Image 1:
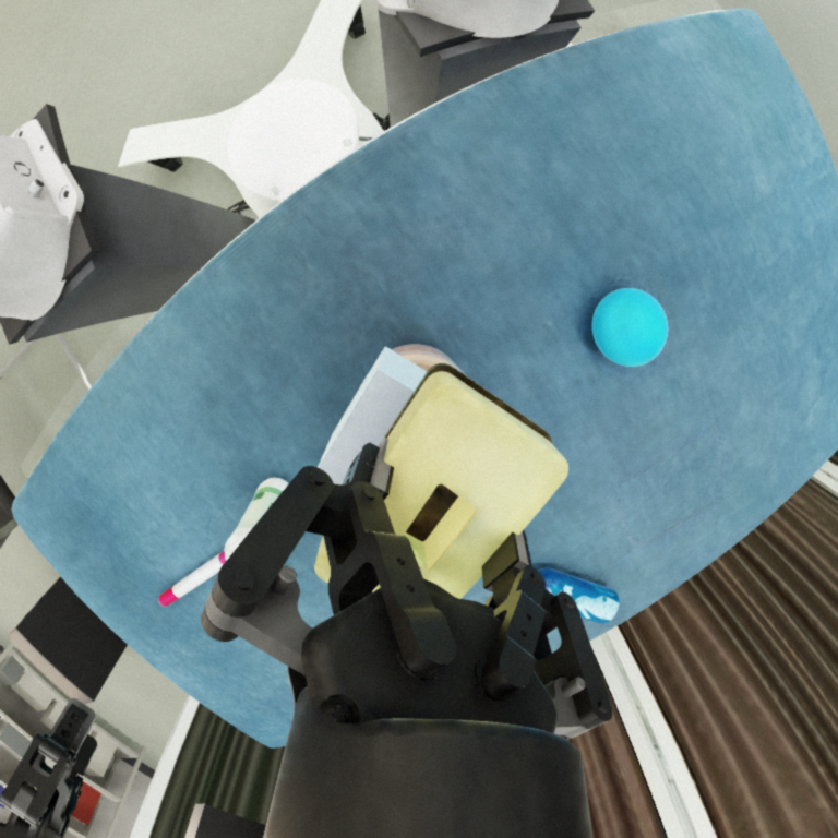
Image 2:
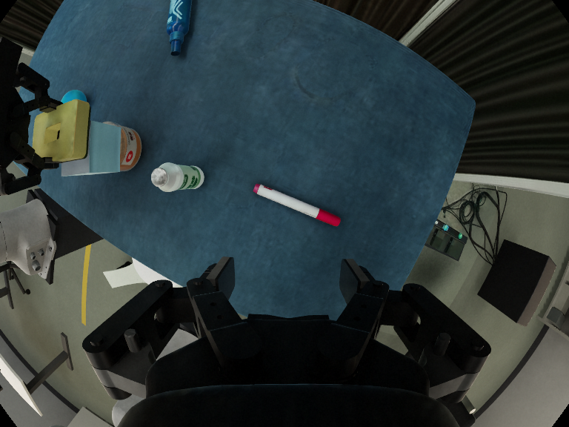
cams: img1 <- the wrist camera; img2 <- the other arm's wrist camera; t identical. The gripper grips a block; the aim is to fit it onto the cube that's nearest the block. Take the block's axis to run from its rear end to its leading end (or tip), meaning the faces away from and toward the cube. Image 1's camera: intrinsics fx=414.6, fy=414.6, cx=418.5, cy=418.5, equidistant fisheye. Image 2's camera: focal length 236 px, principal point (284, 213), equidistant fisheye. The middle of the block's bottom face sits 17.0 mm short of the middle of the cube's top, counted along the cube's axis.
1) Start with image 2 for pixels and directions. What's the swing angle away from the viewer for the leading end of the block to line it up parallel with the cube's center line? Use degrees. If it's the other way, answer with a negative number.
0.0
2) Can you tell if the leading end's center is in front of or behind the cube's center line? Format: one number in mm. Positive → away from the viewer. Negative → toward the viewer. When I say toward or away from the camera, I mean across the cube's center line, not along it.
5
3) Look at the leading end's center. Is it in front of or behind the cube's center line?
behind
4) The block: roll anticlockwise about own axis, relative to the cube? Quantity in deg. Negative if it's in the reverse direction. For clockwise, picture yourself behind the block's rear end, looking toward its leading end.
-0.7
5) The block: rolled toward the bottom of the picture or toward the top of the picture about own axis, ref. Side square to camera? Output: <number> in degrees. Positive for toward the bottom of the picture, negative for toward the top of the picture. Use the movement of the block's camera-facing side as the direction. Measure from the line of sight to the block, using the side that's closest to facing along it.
-11.7
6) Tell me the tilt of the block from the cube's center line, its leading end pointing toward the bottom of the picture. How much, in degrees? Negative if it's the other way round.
0.2
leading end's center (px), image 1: (432, 489)
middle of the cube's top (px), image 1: (401, 461)
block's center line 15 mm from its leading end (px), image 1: (434, 505)
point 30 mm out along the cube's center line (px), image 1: (401, 490)
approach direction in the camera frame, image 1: [-0.03, -0.33, 0.94]
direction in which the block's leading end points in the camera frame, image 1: [-0.03, -0.33, 0.94]
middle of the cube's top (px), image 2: (74, 149)
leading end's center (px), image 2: (65, 137)
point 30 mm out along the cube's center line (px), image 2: (58, 148)
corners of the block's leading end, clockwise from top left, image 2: (48, 120), (92, 104), (88, 158), (45, 165)
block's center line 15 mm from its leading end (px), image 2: (57, 136)
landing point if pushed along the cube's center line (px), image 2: (74, 138)
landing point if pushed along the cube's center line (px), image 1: (430, 473)
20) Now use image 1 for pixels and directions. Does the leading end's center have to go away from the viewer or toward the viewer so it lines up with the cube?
toward
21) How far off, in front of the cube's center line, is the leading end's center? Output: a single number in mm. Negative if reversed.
-8
